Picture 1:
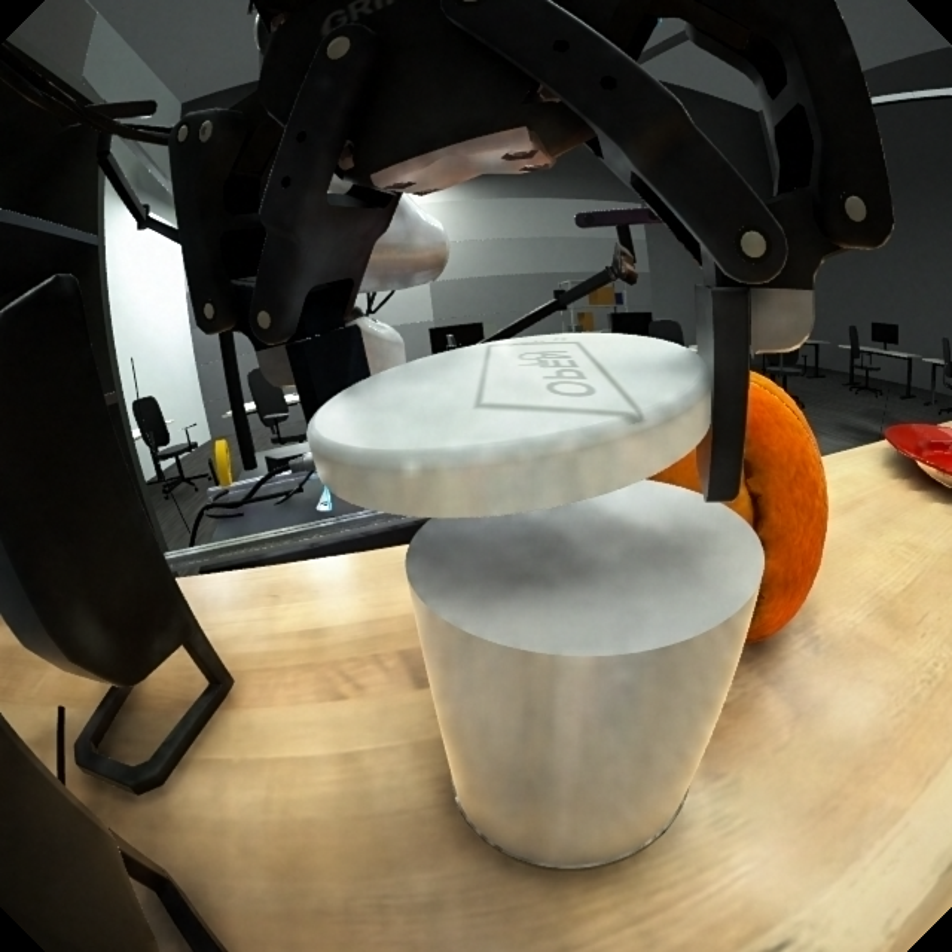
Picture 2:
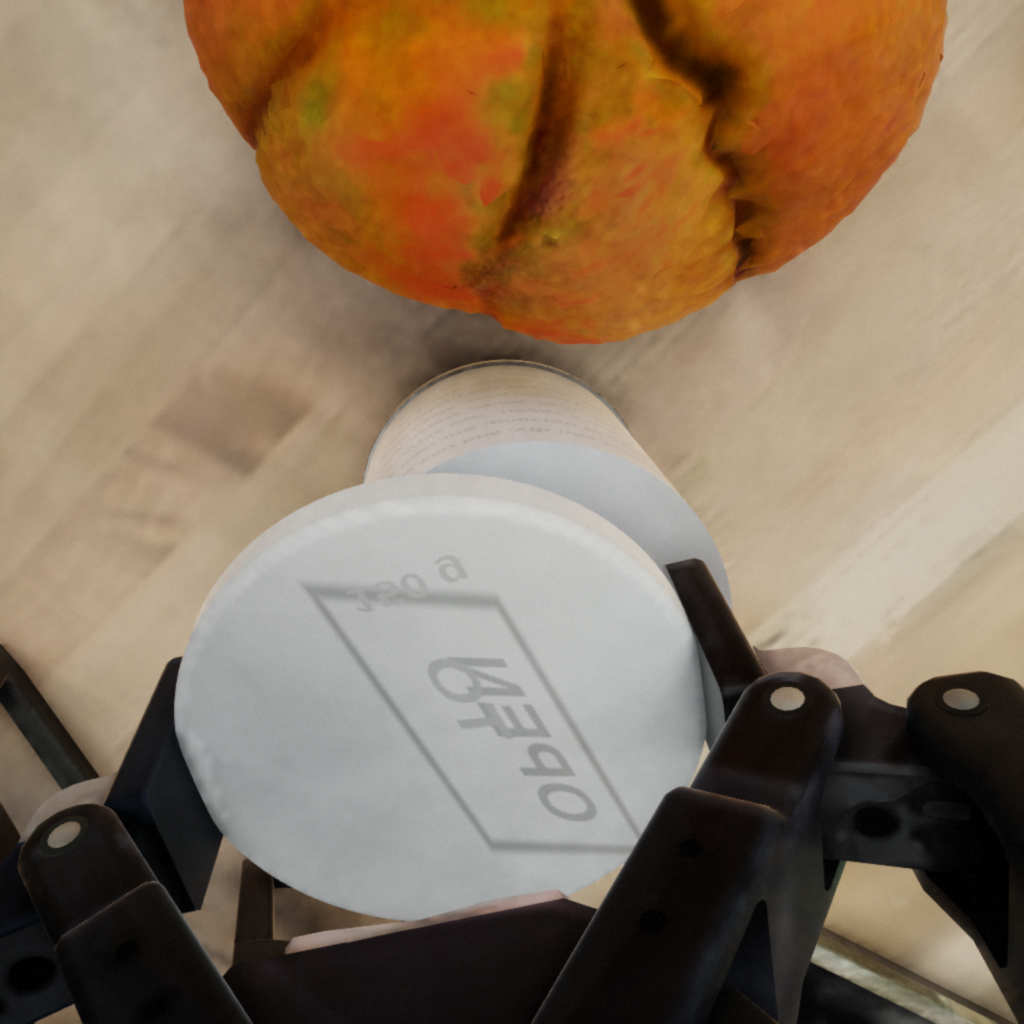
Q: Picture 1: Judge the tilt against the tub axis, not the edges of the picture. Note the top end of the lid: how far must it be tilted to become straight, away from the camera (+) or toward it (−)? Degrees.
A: 8°

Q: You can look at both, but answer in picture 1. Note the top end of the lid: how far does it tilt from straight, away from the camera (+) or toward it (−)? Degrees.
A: -8°

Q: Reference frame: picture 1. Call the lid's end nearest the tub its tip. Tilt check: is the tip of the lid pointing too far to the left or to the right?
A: right

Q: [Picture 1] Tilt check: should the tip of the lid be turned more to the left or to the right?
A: left

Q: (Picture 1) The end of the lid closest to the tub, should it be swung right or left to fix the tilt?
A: It should be swung left.

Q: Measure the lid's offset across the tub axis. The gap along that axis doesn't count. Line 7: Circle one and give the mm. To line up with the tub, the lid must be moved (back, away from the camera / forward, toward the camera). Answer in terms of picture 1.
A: Forward, toward the camera, 7.1 mm

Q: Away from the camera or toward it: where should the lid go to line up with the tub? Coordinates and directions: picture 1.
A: Toward it

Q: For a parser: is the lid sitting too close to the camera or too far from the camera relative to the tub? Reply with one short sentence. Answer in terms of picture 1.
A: It is too far from the camera.

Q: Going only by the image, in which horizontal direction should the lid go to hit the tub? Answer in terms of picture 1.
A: Rightward

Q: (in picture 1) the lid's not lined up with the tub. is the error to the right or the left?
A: to the left

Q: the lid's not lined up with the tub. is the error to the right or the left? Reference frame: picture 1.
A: to the left
